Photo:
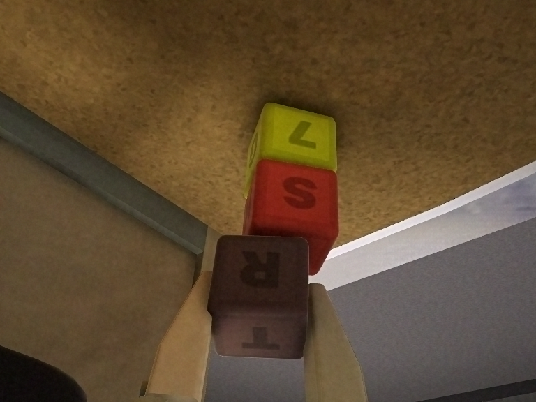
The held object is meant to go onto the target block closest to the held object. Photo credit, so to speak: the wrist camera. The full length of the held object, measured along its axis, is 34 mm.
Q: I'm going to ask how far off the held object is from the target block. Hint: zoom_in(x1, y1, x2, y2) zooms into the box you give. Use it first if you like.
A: zoom_in(140, 170, 360, 390)
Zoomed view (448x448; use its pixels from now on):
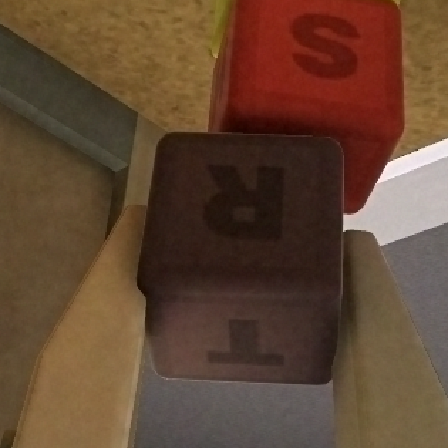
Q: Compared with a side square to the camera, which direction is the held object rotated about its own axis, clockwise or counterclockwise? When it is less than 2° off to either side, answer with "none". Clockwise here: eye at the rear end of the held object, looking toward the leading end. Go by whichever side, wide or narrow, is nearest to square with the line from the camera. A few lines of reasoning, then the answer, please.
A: Across its leading end, its midline runs from (167, 179) to (337, 185)
Square to the camera, that would run from (167, 175) to (337, 189)
So it's rolled about 4° counterclockwise
=> counterclockwise
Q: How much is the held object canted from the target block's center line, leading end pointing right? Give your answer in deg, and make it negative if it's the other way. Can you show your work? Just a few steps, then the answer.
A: Leading end at (252, 182)
30 mm back along its center line: (241, 320)
If it were straight, that would be at (243, 327)
The difference has a component of 1.6 px left
At about 5.69 px/mm, that's 1.6 / 5.69 = 0.3 mm
Its rear end leans asin(0.3 / 30) = 1° that way, so its leading end points right
=> 1
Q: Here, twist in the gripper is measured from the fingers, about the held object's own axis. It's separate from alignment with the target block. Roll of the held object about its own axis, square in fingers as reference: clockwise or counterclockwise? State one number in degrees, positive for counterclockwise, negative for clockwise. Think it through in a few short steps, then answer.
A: Across its leading end, its midline runs from (167, 179) to (337, 185)
Square in the fingers, that would run from (167, 172) to (336, 192)
So it's rolled about 8° counterclockwise
=> 8
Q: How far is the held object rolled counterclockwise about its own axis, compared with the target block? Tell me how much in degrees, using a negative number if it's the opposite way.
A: 13
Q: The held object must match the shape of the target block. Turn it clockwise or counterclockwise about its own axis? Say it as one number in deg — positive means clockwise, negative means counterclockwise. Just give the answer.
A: 13
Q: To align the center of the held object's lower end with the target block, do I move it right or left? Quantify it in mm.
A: right, 9.0 mm
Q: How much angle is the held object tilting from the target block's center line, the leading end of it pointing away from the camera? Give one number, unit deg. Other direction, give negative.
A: 5
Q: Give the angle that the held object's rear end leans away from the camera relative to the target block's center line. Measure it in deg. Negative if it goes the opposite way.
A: -5
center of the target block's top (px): (299, 168)
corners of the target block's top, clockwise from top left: (233, 109), (403, 136), (357, 219), (205, 197)
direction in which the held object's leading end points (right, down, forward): [0.06, -0.73, 0.68]
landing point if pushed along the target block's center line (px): (253, 164)
